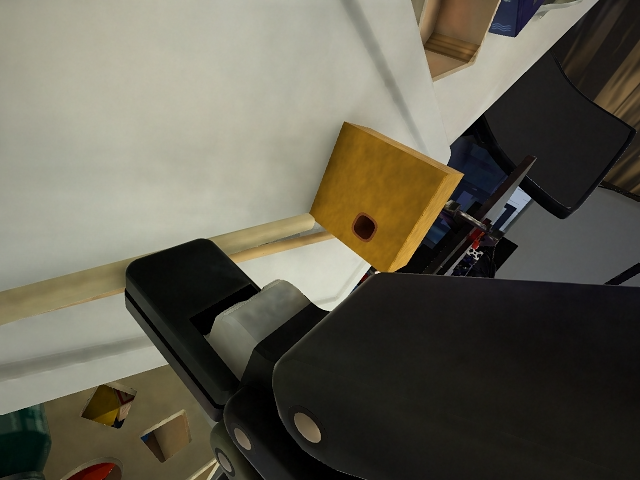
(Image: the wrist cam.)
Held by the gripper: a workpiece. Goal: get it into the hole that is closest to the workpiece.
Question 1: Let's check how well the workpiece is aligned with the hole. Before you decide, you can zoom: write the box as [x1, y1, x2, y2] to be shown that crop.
[240, 120, 400, 280]
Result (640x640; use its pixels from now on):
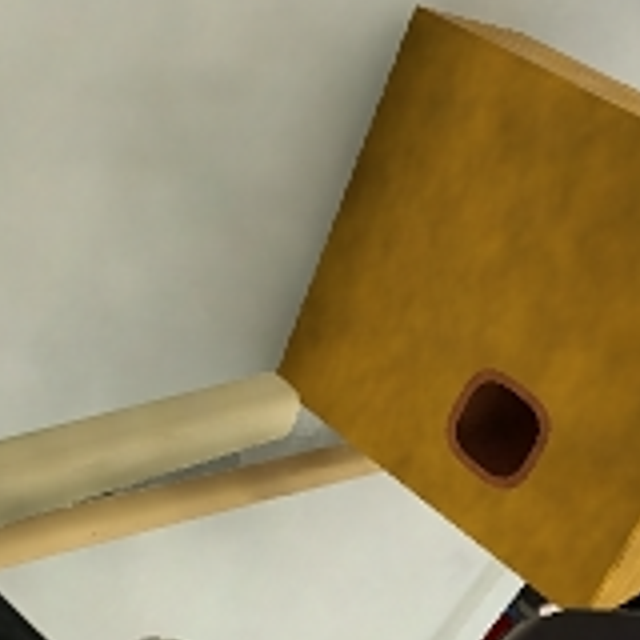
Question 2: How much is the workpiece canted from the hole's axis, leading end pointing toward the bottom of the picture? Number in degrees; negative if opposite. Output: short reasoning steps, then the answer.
Leading end at (277, 403)
20 mm back along its center line: (130, 445)
If it were straight, that would be at (127, 428)
The difference has a component of 16.6 px toward the bottom of the picture
At about 11.04 px/mm, that's 16.6 / 11.04 = 1.5 mm
Its rear end leans asin(1.5 / 20) = 4° that way, so its leading end points toward the top of the picture
Final answer: -4
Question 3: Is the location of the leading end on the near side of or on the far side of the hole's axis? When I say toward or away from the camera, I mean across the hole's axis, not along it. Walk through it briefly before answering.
Leading end at (277, 403), hole at (496, 429)
Gap along the axis ≈ 29.1 mm
Pushed straight in, it lands at (436, 377)
Its miss has a component of 48.8 px to the far side
Scale that way ≈ 6.9 px/mm
Offset = 48.8 / 6.9 = 7.1 mm
Final answer: Far side
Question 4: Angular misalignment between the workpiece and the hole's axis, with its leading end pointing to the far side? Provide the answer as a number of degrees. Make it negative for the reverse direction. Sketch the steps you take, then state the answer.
If it were straight, the workpiece would be seen about 43° from end-on
It's seen about 44° from end-on
Its rear end leans 44 - 43 = 1° to the far side, so its leading end points to the near side
Final answer: -1
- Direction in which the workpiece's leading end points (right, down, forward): [0.64, -0.24, 0.73]
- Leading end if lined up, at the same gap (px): (342, 467)
